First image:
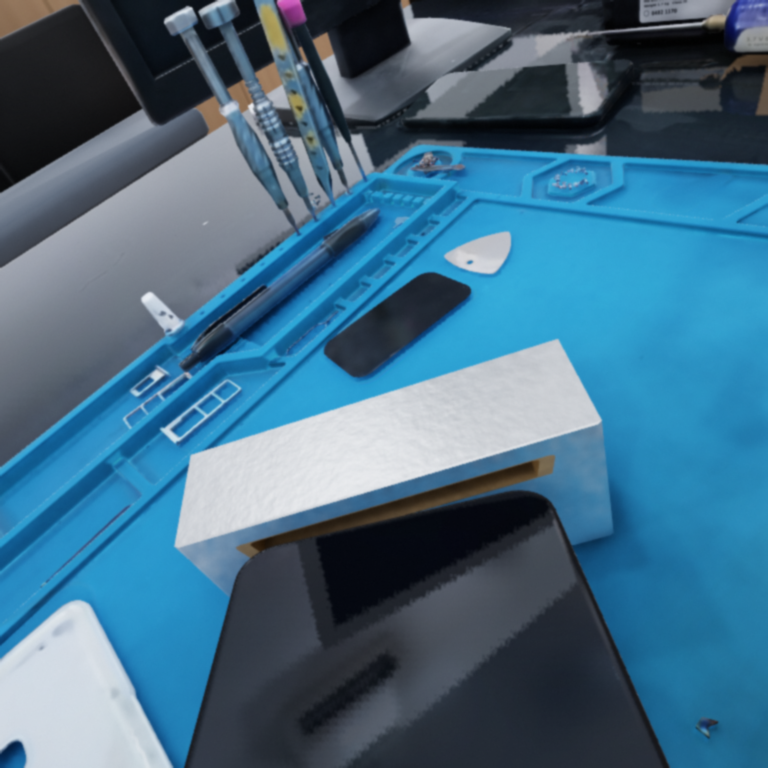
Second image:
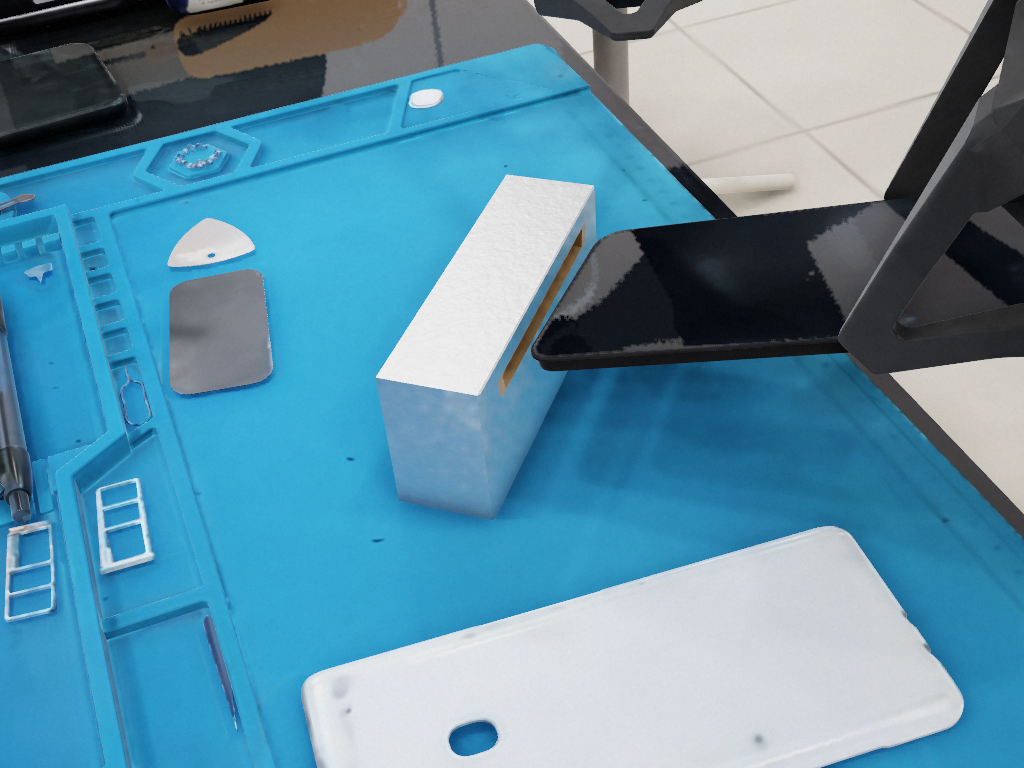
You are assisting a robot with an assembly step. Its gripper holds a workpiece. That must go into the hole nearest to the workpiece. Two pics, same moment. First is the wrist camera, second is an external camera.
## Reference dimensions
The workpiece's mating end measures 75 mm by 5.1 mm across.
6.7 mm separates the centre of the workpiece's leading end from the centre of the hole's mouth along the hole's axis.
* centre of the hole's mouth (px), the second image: (545,305)
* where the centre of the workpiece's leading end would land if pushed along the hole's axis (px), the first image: (390,501)
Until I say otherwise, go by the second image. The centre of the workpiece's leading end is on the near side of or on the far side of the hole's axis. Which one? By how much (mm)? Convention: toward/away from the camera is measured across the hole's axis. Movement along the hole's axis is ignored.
near side, 2.0 mm
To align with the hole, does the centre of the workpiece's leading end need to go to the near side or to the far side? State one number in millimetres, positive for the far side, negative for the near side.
2.0
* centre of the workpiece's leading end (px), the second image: (565,298)
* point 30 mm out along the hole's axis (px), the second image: (638,319)
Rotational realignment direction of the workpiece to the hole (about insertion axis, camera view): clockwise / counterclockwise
counterclockwise
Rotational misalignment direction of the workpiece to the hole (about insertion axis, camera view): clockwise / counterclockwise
clockwise
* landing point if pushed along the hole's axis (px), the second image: (545,295)
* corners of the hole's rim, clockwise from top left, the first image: (251,542), (538,459), (542,475), (263,555)
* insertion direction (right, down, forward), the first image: [-0.11, -0.66, 0.74]
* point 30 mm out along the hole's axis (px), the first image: (409,624)
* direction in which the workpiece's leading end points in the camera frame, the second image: [-0.88, 0.04, 0.47]
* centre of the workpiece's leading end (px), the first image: (393,524)
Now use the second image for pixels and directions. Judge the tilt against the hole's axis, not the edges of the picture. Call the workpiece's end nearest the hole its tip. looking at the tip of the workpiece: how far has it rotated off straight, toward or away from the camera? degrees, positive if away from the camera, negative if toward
+10°
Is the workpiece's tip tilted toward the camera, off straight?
No.
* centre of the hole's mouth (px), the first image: (392,510)
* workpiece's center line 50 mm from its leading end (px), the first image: (402,725)
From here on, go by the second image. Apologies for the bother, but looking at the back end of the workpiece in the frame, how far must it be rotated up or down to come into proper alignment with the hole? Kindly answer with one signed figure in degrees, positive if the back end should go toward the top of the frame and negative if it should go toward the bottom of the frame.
-12°
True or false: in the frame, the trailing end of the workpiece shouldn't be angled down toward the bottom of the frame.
False
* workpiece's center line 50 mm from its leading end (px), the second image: (720,285)
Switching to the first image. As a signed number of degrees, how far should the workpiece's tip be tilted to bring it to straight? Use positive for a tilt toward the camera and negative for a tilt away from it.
+15°
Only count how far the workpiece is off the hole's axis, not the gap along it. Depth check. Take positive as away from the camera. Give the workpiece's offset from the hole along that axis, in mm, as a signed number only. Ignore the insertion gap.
-3.7
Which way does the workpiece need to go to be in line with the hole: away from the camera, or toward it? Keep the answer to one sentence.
It needs to go away from the camera.
